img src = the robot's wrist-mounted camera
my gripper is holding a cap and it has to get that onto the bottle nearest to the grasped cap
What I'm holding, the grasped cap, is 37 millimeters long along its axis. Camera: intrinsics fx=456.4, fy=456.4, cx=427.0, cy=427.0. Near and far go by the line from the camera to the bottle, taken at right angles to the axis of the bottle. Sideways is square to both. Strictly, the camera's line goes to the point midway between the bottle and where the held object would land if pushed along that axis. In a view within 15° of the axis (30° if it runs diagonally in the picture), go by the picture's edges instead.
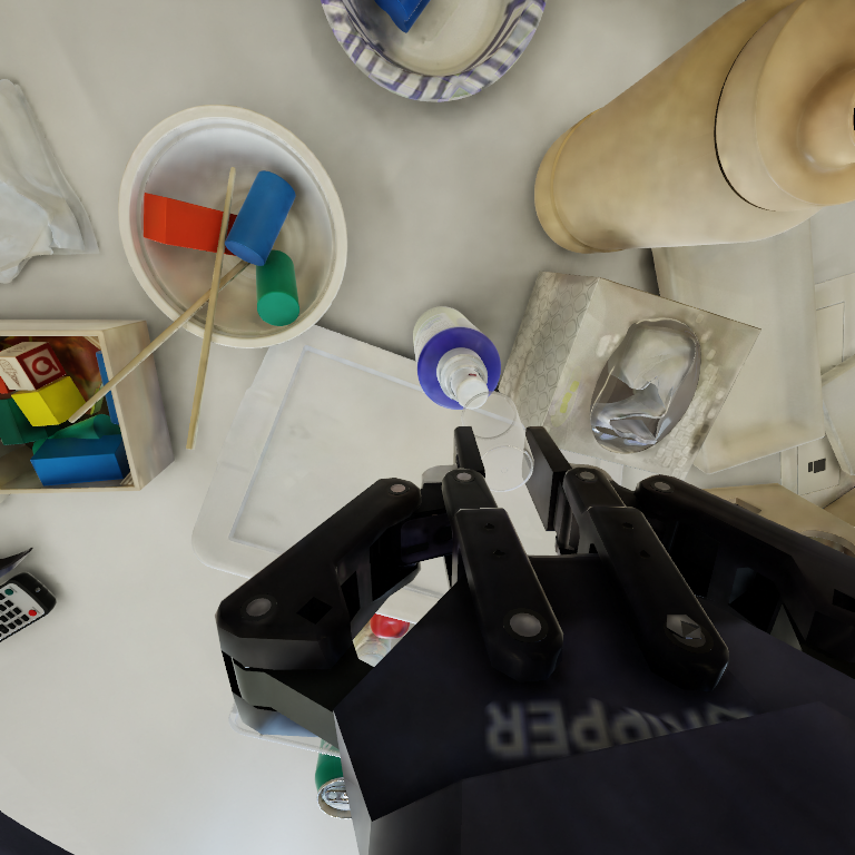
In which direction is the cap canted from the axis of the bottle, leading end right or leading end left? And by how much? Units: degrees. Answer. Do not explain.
Right, 7 deg
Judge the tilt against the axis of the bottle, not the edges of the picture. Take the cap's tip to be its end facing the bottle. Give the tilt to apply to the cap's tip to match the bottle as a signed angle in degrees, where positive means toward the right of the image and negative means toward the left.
-7°
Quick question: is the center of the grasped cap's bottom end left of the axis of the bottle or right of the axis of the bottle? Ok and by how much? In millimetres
Right, 2 mm
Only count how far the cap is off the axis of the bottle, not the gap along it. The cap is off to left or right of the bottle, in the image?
Right
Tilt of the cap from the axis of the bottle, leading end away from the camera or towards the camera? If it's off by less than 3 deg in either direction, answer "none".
Towards
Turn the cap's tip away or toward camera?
away
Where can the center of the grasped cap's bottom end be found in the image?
[488, 415]
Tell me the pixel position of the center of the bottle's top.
[472, 394]
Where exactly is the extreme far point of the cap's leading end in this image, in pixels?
[500, 436]
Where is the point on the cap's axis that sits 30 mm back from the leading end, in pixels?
[501, 458]
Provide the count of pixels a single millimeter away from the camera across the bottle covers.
1.9
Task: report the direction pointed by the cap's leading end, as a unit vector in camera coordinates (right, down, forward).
[-0.03, -0.53, 0.85]
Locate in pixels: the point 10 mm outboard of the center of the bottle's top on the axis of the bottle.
[475, 399]
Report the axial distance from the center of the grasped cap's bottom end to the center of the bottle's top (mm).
37 mm
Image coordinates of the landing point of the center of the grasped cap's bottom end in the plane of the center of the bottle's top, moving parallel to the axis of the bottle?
[475, 392]
